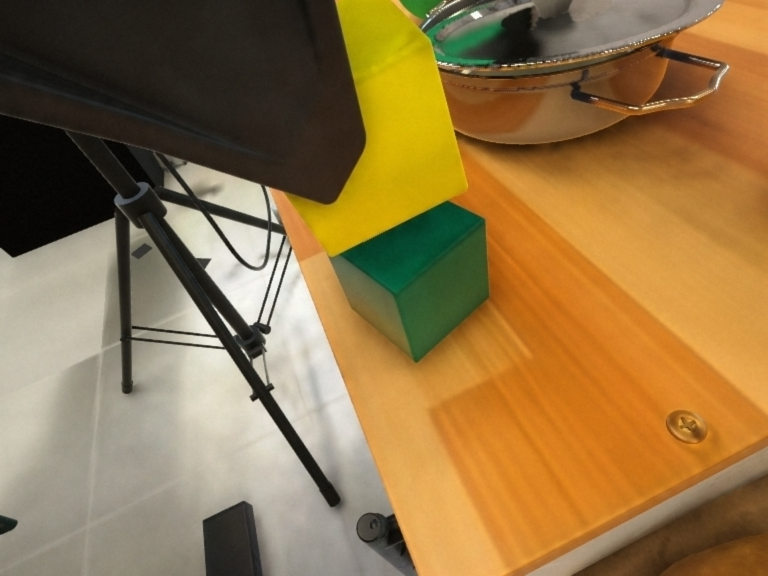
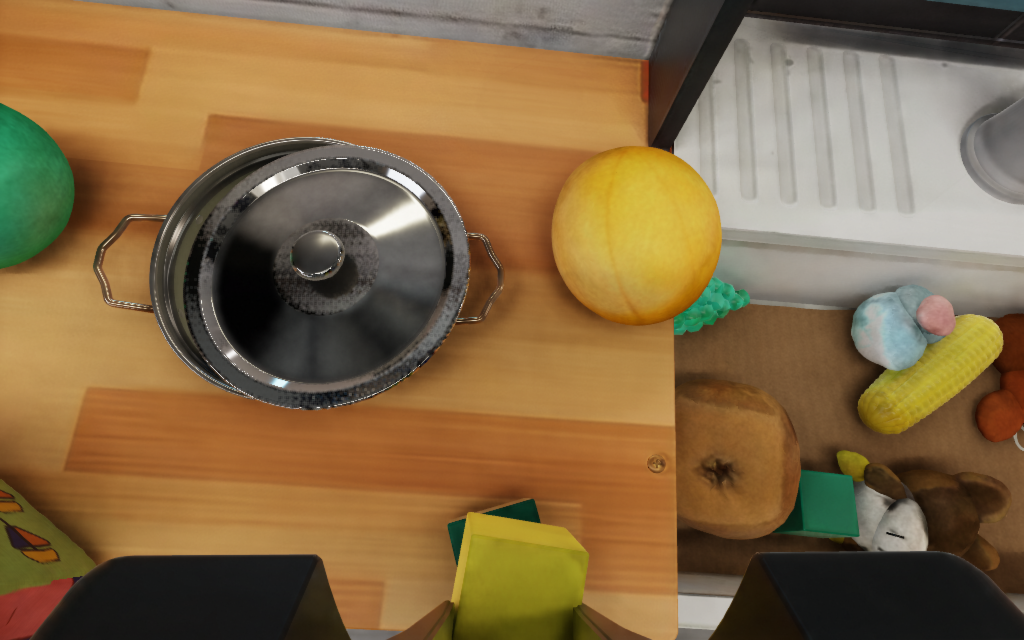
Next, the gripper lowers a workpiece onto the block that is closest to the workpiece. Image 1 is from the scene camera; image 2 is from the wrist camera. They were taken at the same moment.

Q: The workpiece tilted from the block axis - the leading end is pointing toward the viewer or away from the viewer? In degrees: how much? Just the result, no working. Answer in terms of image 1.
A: away, 4.6°
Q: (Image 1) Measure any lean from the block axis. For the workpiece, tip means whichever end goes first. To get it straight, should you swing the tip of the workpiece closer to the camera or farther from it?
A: closer
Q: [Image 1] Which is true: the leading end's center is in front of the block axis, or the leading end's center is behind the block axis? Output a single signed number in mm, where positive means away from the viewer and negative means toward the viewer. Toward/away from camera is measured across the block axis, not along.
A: -1.3
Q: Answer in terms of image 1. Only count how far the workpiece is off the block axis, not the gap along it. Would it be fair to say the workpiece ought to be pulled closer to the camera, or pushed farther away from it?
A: pushed
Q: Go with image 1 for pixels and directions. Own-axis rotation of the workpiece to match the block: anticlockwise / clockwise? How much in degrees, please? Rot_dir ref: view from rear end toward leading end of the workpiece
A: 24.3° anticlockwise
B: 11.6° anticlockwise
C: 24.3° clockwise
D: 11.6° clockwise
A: A
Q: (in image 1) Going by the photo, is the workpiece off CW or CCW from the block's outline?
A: It's off 24.3° CW.
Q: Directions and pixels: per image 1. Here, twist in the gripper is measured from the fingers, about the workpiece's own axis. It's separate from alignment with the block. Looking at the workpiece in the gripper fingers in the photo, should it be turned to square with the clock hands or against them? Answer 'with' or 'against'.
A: against
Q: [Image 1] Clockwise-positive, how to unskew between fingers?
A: -10.3°
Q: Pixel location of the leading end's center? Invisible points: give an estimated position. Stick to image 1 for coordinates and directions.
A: (378, 182)
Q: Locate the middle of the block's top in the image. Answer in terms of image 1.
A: (399, 227)
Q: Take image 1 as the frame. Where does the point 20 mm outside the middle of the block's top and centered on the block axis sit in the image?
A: (380, 154)
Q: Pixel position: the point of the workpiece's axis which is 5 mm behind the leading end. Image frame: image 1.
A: (369, 164)
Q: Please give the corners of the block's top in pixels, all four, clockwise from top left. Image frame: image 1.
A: (318, 237), (404, 176), (488, 217), (393, 294)
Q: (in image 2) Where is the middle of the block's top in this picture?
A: (502, 557)
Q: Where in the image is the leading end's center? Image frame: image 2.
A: (508, 571)
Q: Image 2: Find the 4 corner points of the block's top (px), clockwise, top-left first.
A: (446, 522), (535, 497), (560, 593), (468, 621)
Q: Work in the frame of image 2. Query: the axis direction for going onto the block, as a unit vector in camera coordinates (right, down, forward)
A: [-0.07, 0.28, 0.96]
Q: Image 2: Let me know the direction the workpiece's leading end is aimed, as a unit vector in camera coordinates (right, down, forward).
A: [-0.11, 0.13, 0.99]
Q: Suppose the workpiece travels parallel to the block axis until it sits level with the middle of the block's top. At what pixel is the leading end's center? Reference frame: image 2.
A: (505, 565)
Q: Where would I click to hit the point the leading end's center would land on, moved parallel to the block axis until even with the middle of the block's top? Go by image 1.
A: (392, 233)
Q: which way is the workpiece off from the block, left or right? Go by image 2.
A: right
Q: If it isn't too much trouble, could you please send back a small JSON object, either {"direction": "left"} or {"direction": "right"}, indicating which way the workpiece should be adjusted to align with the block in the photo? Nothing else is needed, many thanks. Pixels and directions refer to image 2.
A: {"direction": "left"}
